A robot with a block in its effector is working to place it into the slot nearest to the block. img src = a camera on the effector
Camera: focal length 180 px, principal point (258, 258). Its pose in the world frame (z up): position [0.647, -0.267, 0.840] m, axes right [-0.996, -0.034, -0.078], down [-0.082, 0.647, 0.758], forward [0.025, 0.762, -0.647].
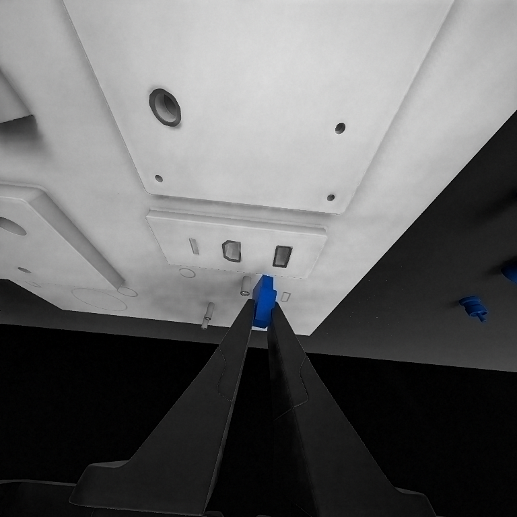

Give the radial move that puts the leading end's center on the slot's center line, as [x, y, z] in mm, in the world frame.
[-12.6, 1.9, 0.0]
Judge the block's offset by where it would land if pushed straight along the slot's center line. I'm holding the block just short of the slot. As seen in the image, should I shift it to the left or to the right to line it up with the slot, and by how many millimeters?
To the right, 12.4 mm
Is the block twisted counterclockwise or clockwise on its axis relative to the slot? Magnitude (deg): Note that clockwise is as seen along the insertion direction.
16 degrees clockwise
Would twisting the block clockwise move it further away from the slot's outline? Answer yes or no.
Yes
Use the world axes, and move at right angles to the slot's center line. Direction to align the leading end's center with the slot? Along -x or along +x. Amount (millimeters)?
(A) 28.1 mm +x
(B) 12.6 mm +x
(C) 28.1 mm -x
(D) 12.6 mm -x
D
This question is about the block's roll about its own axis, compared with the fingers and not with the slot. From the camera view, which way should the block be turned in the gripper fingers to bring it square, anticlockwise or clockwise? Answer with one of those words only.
anticlockwise
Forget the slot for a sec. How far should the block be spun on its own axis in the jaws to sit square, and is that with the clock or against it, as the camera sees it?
14 degrees against the clock
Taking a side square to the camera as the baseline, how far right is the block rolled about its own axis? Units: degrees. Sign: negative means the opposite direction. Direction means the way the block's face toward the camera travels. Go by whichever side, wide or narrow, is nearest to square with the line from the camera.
19
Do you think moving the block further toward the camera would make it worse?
Yes
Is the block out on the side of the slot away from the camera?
No
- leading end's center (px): (262, 283)
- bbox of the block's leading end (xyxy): [253, 274, 273, 292]
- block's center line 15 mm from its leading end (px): (261, 305)
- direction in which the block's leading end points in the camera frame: [0.07, -0.74, 0.67]
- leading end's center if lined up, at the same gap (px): (282, 287)
